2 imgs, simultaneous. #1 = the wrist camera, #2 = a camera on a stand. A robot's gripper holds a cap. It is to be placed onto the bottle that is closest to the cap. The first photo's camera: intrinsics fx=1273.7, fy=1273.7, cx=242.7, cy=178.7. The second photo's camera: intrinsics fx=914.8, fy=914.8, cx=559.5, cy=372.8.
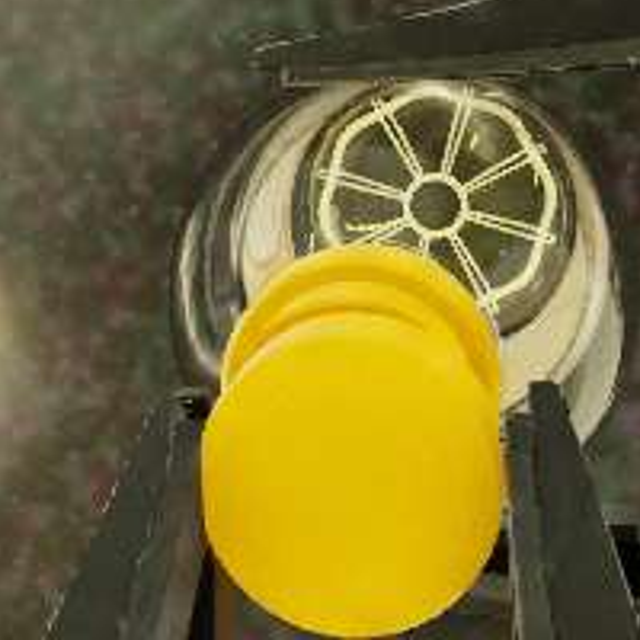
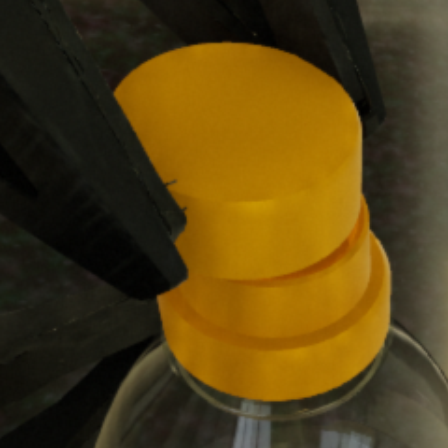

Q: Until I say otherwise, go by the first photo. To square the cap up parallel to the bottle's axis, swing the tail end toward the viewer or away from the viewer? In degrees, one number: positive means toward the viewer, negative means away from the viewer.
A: -1
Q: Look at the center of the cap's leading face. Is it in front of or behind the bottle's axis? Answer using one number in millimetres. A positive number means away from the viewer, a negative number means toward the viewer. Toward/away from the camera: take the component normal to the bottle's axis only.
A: 2.7
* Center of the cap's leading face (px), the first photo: (357, 454)
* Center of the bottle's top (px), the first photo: (348, 418)
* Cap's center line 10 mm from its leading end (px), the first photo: (348, 481)
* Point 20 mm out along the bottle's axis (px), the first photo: (325, 473)
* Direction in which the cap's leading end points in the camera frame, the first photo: [0.18, -0.04, 0.98]
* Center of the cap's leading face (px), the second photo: (244, 194)
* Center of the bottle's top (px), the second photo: (271, 212)
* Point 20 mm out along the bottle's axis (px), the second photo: (260, 83)
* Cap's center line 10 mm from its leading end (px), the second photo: (238, 133)
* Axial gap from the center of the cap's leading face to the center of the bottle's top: 1.6 mm
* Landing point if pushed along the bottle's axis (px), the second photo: (245, 203)
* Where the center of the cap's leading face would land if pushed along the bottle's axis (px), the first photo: (359, 450)
